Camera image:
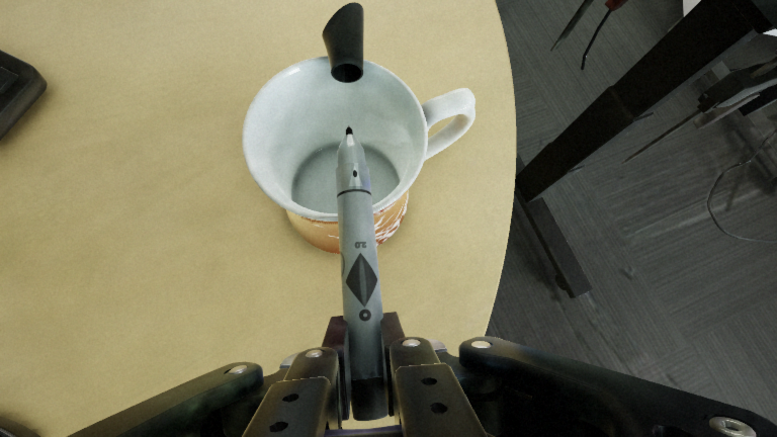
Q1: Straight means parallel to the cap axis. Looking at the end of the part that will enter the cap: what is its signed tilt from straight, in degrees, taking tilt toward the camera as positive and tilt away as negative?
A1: -5°

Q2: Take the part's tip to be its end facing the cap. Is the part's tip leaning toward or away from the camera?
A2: It's leaning away from the camera.

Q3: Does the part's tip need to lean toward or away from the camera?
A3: It needs to lean toward the camera.

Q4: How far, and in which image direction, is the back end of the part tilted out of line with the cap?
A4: 3° to the right

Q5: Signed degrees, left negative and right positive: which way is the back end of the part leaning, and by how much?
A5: +3°

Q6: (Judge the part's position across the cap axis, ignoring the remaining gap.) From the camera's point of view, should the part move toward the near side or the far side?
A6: Toward the far side.

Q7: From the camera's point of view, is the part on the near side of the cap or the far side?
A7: The near side.

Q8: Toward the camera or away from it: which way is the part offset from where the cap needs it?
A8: Toward
